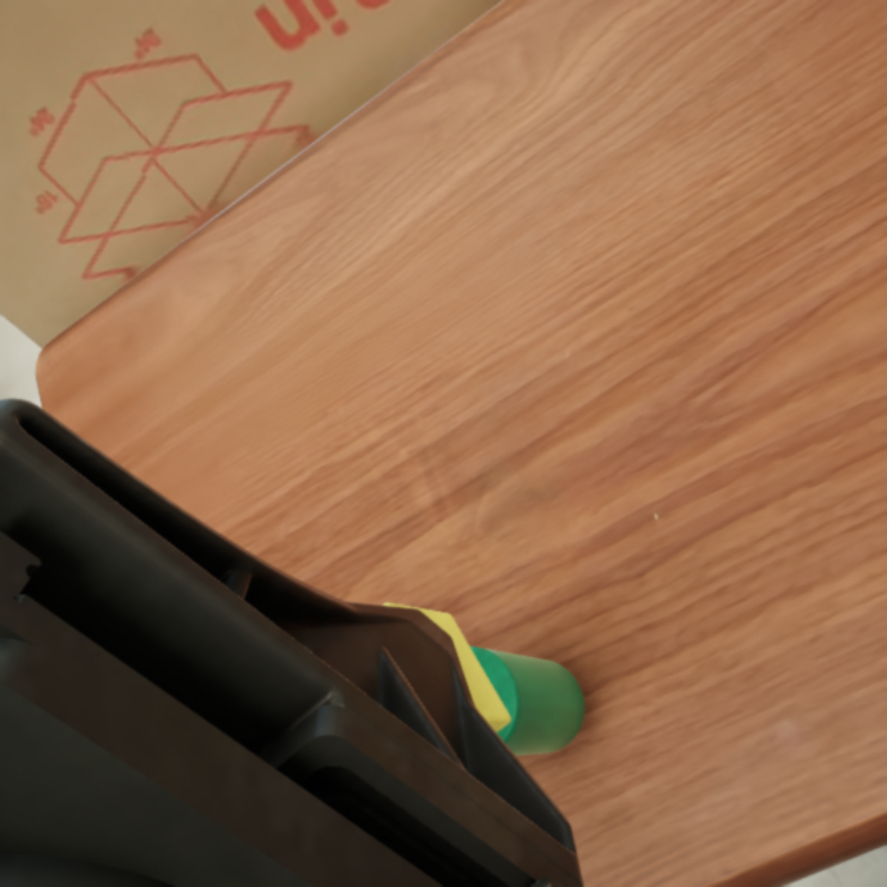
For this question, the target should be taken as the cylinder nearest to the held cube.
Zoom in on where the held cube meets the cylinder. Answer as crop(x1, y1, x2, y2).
crop(270, 520, 580, 830)
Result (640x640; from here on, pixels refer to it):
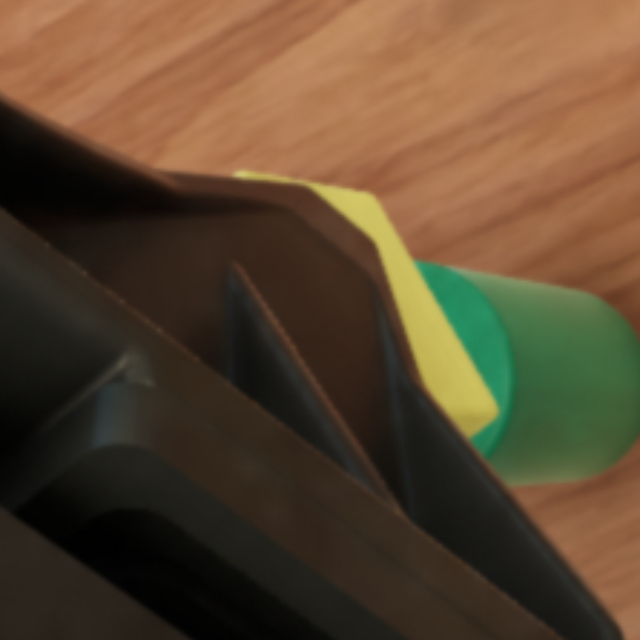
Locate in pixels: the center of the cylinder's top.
(405, 376)
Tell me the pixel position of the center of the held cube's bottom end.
(349, 369)
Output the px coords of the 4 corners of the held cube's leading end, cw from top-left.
(207, 329), (374, 189), (507, 413), (322, 555)
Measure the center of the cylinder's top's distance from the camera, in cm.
23.8 cm
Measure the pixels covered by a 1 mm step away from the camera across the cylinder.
7.1
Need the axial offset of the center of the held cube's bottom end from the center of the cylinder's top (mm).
22.7
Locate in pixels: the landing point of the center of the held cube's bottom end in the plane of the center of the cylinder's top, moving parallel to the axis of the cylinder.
(426, 371)
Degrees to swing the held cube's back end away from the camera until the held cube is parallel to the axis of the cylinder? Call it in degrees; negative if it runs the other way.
-5
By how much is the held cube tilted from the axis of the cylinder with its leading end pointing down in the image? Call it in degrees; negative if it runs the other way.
-1
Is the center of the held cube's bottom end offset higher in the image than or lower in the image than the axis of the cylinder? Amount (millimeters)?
0.7 mm higher
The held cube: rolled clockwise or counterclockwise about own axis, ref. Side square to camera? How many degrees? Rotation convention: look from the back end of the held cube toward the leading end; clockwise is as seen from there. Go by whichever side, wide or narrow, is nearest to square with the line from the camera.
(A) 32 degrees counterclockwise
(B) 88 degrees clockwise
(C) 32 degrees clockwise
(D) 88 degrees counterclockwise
A
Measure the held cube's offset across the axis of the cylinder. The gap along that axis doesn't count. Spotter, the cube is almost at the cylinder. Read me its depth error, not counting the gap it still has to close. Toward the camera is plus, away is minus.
+2.9 mm
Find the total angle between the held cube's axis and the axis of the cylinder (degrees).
6
